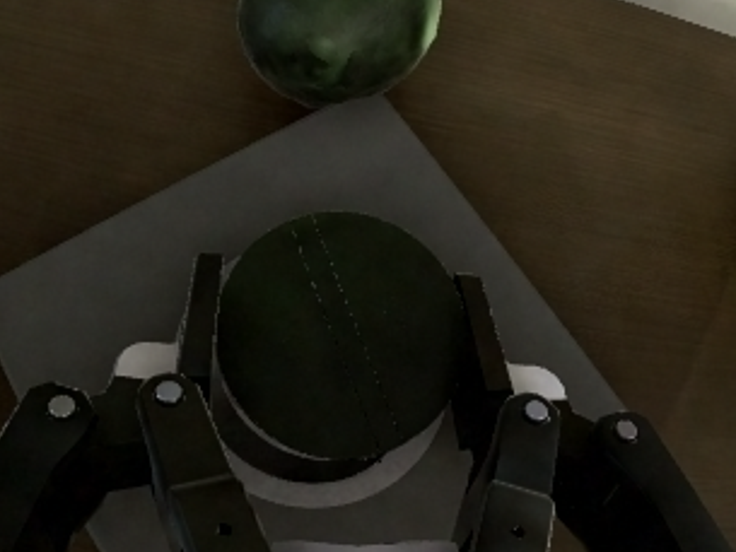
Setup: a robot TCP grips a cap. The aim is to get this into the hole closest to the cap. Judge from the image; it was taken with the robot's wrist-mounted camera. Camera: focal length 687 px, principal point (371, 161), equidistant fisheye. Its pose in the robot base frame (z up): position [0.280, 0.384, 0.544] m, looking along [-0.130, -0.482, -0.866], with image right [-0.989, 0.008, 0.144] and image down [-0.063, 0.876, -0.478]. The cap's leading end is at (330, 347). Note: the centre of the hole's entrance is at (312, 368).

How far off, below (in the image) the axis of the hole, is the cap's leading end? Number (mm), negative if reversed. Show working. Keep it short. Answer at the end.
Bottom at (330, 347), hole at (312, 368)
Gap along the axis ≈ 5.5 mm
Pushed straight in, it lands at (328, 352)
Its miss has a component of 16.5 px up in the image
Scale that way ≈ 3.86 px/mm
Offset = 16.5 / 3.86 = 4.3 mm
Answer: -4.3

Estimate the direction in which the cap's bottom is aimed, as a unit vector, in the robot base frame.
[0.05, -0.07, -1.00]

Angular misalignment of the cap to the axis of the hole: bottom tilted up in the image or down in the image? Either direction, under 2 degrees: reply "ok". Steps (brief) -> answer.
Bottom at (330, 347)
20 mm back along its center line: (343, 332)
If it were straight, that would be at (338, 326)
The difference has a component of 5.7 px down in the image
At about 4.43 px/mm, that's 5.7 / 4.43 = 1.3 mm
Its tail end leans asin(1.3 / 20) = 4° that way, so its bottom points up in the image
Answer: Up

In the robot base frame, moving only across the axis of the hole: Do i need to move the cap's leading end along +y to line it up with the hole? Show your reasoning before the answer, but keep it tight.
Move right ≈ -4.1 mm, along [-1.00, 0.01, 0.00]
Move down in the image ≈ 4.3 mm, along [0.01, 1.00, 0.00]
y: -4.1 × 0.01 + 4.3 × 1.0 = 4.3 mm
Answer: Yes

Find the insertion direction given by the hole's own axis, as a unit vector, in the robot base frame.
[0.00, 0.00, -1.00]

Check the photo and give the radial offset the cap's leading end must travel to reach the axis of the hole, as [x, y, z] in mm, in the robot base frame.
[4.1, 4.2, 0.0]
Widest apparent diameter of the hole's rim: 232 px
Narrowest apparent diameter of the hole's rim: 222 px
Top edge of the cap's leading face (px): (333, 240)
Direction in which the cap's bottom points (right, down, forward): [-0.19, 0.42, 0.89]
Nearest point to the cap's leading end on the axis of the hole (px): (313, 363)
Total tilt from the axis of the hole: 5 degrees
